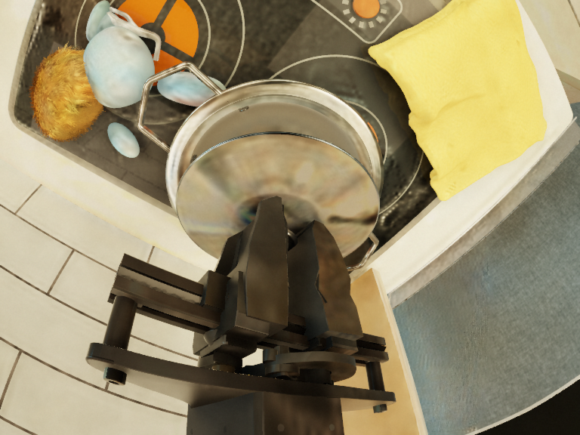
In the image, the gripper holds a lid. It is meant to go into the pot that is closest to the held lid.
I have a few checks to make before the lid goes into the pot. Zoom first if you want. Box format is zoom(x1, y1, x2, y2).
zoom(20, 40, 380, 400)
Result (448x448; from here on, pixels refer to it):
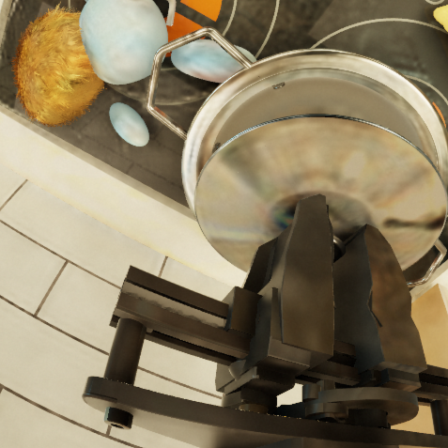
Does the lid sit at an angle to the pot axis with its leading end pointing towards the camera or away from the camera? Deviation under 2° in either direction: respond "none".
Towards
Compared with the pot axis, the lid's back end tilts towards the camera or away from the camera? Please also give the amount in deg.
11° away
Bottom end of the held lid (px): [320, 223]
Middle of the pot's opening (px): [317, 189]
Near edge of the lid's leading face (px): [317, 113]
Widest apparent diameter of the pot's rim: 235 px
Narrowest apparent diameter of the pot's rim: 201 px
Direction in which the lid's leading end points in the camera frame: [-0.01, -0.75, 0.66]
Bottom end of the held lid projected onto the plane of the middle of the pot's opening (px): [319, 189]
